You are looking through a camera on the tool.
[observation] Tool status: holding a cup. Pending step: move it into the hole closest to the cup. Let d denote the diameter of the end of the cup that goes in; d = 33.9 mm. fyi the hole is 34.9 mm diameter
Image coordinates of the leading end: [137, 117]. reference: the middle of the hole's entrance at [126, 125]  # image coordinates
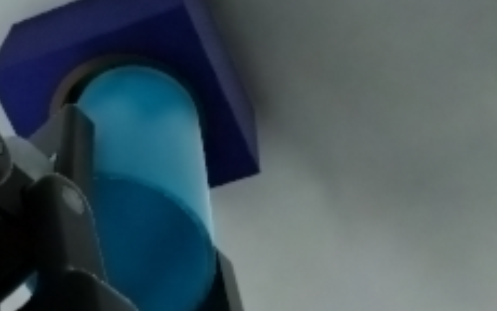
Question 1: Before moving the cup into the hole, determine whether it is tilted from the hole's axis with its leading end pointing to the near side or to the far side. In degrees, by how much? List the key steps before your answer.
If it were straight, the cup would be seen about 30° from end-on
It's seen about 32° from end-on
Its back end leans 32 - 30 = 2° to the far side, so its leading end points to the near side
Answer: 2° to the near side

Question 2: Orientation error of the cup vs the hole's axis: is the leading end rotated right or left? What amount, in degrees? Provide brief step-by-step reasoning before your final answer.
Leading end at [137, 117]
50 mm back along its center line: [114, 248]
If it were straight, that would be at [117, 242]
The difference has a component of 1.9 px left
At about 5.0 px/mm, that's 1.9 / 5.0 = 0.4 mm
Its back end leans asin(0.4 / 50) = 0° that way
Answer: 0°

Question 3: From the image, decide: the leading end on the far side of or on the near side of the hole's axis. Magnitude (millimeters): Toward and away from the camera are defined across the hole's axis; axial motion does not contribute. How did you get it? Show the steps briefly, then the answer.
Leading end at [137, 117], hole at [126, 125]
Gap along the axis ≈ 0.8 mm
Pushed straight in, it lands at [137, 116]
Its miss has a component of 11.2 px to the near side
Scale that way ≈ 3.45 px/mm
Offset = 11.2 / 3.45 = 3.2 mm
Answer: 3.2 mm to the near side

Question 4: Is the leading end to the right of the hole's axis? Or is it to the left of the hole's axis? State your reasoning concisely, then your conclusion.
Leading end at [137, 117], hole at [126, 125]
Gap along the axis ≈ 0.8 mm
Pushed straight in, it lands at [137, 116]
Its miss has a component of 9.0 px right
Scale that way ≈ 3.92 px/mm
Offset = 9.0 / 3.92 = 2.3 mm
Answer: Right

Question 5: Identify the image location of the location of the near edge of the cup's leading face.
[146, 64]

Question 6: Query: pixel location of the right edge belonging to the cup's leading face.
[197, 129]

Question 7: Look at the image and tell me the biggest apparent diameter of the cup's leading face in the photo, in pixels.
122

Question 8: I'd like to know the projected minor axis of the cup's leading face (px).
105

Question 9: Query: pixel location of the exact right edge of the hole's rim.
[194, 138]
